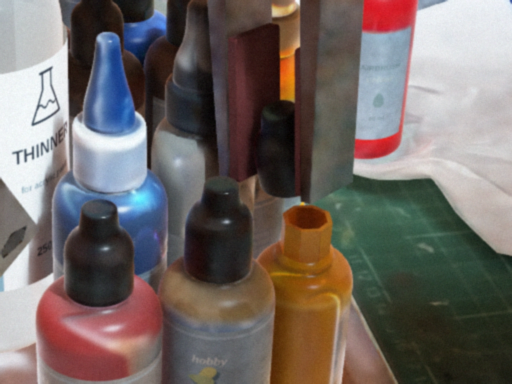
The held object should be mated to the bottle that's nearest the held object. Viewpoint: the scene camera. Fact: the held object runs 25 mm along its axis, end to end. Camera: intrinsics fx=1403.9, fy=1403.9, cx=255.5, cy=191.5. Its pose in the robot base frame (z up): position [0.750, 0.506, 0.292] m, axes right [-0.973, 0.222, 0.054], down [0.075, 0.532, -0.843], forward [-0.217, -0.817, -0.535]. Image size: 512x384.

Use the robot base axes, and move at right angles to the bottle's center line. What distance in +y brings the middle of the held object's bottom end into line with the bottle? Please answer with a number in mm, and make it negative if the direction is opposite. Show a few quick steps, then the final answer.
Move right ≈ 5.3 mm, along [-0.96, 0.29, 0.00]
Move away from the camera ≈ -3.0 mm, along [-0.29, -0.96, 0.00]
y: 5.3 × 0.29 + -3.0 × -0.96 = 4.4 mm
Answer: 4.4

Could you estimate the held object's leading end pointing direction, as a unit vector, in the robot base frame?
[-0.24, 0.00, -0.97]

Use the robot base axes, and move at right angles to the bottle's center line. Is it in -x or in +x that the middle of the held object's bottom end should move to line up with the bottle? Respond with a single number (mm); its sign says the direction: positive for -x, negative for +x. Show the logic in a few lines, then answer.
Move right ≈ 5.3 mm, along [-0.96, 0.29, 0.00]
Move away from the camera ≈ -3.0 mm, along [-0.29, -0.96, 0.00]
x: 5.3 × -0.96 + -3.0 × -0.29 = -4.2 mm
Answer: 4.2

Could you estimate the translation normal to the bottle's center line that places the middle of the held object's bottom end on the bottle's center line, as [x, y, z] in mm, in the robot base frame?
[-4.2, 4.4, 0.0]

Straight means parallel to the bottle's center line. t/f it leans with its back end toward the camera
true

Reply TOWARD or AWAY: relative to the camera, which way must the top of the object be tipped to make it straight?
AWAY

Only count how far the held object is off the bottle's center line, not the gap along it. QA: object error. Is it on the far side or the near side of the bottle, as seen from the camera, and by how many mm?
Far side, 3.0 mm

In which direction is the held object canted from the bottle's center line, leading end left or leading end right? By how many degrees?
right, 13°

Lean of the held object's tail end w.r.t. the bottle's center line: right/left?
left
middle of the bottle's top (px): x=307, y=218
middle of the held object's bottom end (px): x=292, y=179
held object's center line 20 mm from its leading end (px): x=280, y=122
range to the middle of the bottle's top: 41.4 cm
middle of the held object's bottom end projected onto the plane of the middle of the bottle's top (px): x=290, y=211
